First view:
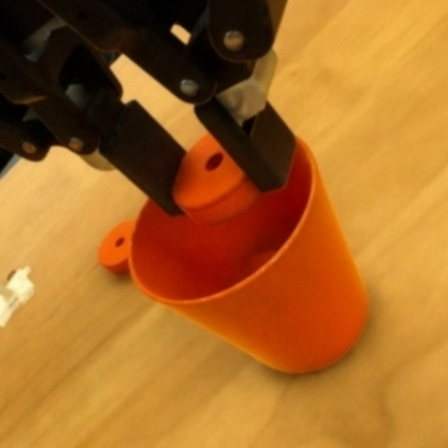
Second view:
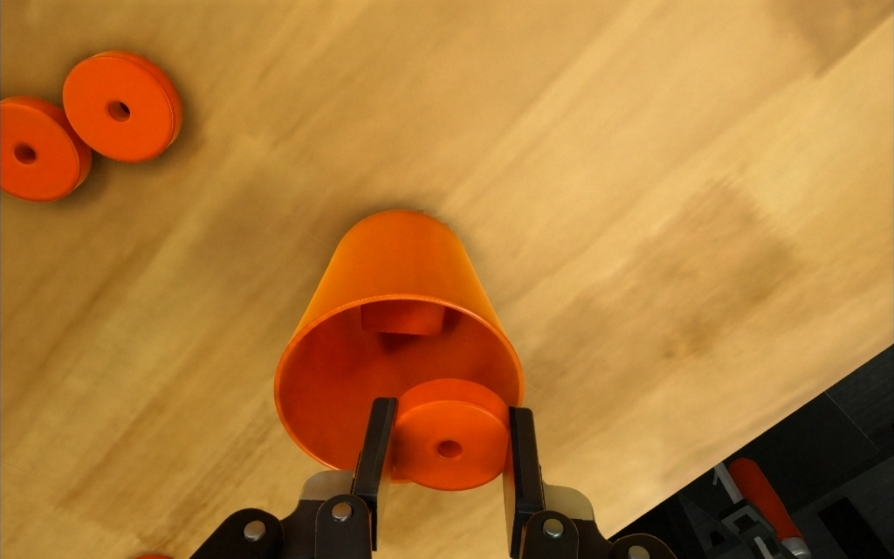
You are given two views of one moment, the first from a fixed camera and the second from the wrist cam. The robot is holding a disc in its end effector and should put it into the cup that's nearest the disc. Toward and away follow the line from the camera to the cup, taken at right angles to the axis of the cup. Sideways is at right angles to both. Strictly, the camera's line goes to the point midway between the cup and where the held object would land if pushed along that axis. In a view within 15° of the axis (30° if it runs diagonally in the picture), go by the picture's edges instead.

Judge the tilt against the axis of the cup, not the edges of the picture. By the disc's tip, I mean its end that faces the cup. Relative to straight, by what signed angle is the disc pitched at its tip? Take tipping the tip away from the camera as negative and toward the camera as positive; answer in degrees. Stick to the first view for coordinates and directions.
+3°
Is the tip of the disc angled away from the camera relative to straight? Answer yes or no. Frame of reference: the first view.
no
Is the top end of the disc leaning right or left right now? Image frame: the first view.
Left
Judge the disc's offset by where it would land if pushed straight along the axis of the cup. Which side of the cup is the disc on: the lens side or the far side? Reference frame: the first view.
the lens side
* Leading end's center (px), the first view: (232, 180)
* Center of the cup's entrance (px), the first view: (213, 209)
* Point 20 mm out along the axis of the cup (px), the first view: (182, 174)
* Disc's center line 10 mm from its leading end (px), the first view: (214, 162)
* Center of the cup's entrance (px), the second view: (400, 399)
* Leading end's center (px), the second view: (450, 424)
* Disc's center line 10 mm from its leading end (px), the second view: (450, 449)
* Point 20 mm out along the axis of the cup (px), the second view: (400, 447)
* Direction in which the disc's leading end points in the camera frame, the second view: [0.03, -0.53, 0.85]
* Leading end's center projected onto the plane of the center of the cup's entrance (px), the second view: (448, 397)
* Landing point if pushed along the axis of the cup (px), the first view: (249, 202)
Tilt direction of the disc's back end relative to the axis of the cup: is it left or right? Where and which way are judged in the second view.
Left
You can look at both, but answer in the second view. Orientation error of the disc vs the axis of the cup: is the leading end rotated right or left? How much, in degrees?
Right, 6 degrees
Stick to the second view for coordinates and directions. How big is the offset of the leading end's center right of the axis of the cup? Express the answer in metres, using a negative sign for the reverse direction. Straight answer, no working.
0.0150
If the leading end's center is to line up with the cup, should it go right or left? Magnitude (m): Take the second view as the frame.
Left, 0.0150 m
